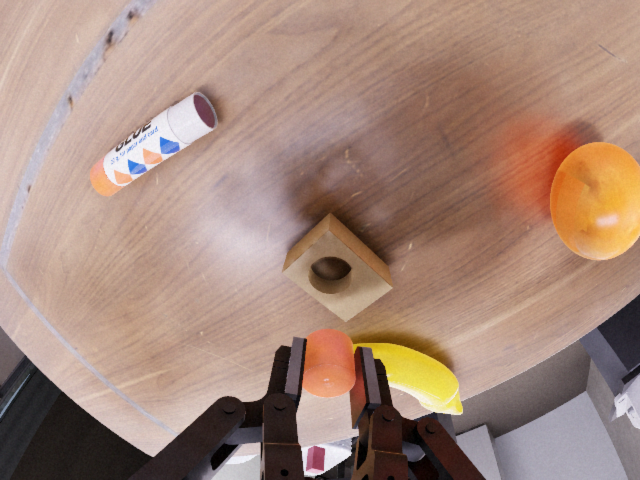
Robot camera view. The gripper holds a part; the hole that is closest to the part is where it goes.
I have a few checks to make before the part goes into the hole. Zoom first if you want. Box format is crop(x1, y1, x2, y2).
crop(230, 210, 430, 410)
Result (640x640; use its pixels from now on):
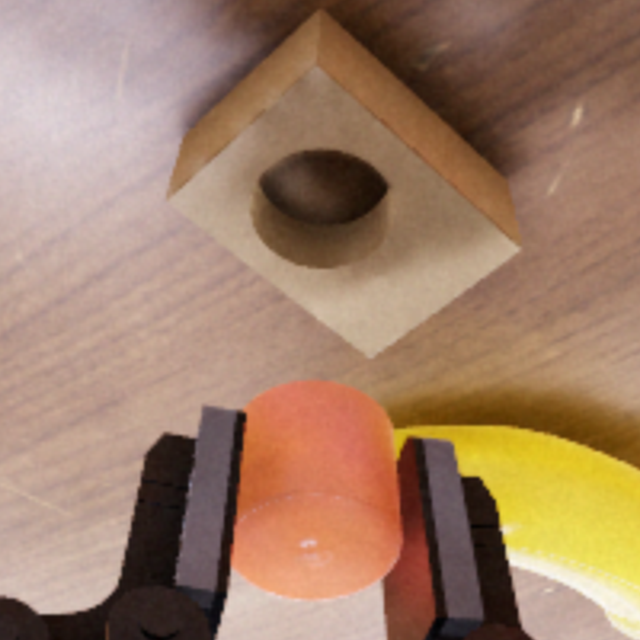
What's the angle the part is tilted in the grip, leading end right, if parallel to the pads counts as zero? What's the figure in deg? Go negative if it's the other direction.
0.4
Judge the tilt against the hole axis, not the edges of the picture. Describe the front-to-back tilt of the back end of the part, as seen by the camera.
Leaning toward the camera
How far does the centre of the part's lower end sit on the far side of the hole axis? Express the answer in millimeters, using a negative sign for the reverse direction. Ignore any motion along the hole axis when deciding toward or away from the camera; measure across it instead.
17.0
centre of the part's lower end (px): (312, 441)
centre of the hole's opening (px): (322, 211)
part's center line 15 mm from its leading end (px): (312, 504)
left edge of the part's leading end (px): (231, 438)
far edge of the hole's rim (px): (319, 268)
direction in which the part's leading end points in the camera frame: [0.02, -0.37, 0.93]
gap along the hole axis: 44.2 mm
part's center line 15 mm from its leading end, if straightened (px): (309, 510)
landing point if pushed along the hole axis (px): (321, 280)
